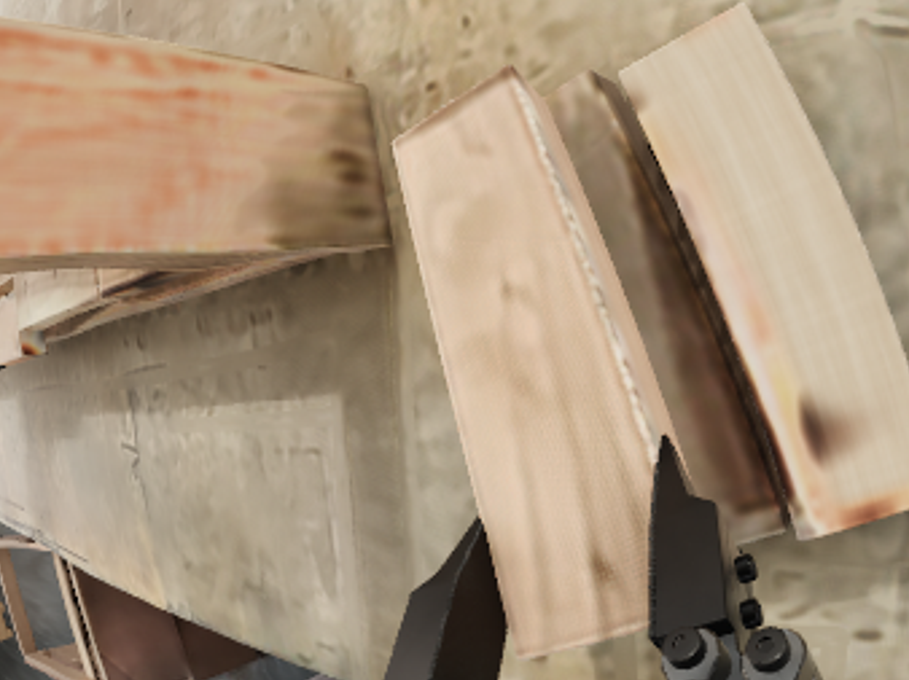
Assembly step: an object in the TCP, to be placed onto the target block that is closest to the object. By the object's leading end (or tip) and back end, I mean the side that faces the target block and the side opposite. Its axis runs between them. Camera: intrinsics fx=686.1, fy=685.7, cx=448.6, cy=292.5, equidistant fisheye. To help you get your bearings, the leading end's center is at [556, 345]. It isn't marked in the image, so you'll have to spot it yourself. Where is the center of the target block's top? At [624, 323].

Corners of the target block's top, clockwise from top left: [470, 143], [589, 65], [788, 532], [642, 572]
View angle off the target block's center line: 21.7°
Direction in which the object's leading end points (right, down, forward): [0.56, 0.30, 0.77]
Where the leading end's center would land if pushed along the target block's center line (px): [604, 332]
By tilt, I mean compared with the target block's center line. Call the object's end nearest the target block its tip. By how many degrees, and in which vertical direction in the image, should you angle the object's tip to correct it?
19.7° up
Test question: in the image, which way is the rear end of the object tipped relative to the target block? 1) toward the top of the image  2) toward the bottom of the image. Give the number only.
1
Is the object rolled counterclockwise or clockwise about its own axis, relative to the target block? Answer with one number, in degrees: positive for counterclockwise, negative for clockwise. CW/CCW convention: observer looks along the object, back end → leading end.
3.6
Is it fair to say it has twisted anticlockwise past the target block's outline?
Yes
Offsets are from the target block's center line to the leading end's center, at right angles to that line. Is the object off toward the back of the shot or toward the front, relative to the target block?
Toward the back
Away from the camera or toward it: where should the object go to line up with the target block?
Toward it
